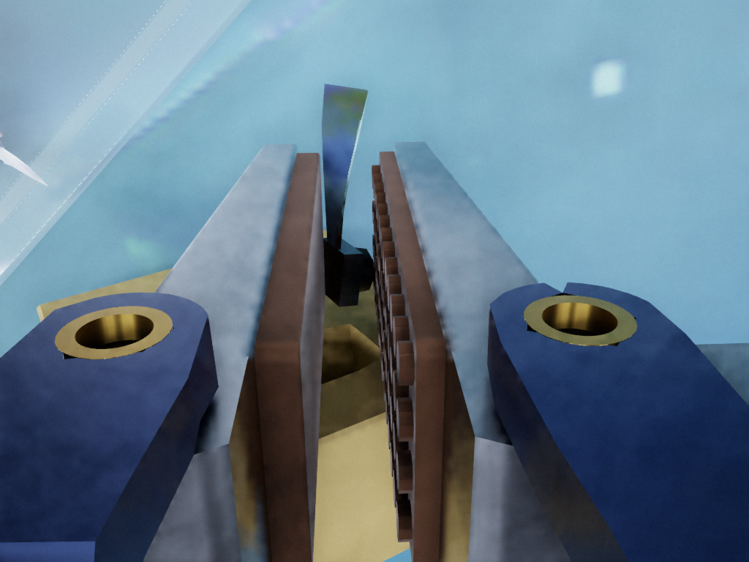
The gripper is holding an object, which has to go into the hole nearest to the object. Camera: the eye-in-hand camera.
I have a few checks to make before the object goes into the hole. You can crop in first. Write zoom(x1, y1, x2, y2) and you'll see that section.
zoom(90, 50, 520, 480)
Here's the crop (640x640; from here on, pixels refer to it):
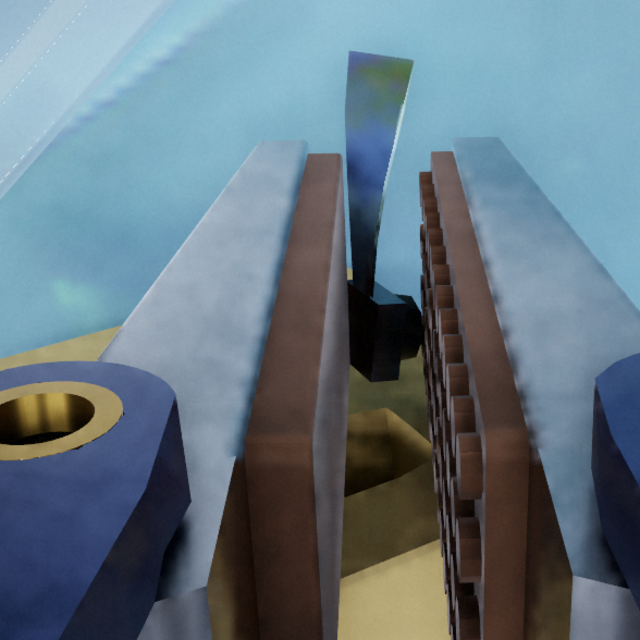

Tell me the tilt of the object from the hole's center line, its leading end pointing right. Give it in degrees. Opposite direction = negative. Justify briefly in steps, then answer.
Leading end at (379, 366)
20 mm back along its center line: (396, 156)
If it were straight, that would be at (355, 160)
The difference has a component of 42.3 px right
At about 11.47 px/mm, that's 42.3 / 11.47 = 3.7 mm
Its back end leans asin(3.7 / 20) = 11° that way, so its leading end points left
Answer: -11

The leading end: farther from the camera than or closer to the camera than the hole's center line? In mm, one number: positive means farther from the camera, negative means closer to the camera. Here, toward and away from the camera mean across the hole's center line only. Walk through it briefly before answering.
Leading end at (379, 366), hole at (357, 449)
Gap along the axis ≈ 4.5 mm
Pushed straight in, it lands at (384, 408)
Its miss has a component of 37.1 px farther from the camera
Scale that way ≈ 5.26 px/mm
Offset = 37.1 / 5.26 = 7.1 mm
Answer: 7.1

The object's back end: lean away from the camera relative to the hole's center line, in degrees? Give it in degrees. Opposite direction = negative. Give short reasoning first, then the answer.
If it were straight, the object would be seen about 64° from end-on
It's seen about 68° from end-on
Its back end leans 68 - 64 = 4° farther from the camera, so its leading end points closer to the camera
Answer: 4
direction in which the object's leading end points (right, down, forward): [-0.09, 0.93, 0.36]
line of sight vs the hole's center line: 60 degrees
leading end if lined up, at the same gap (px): (351, 405)
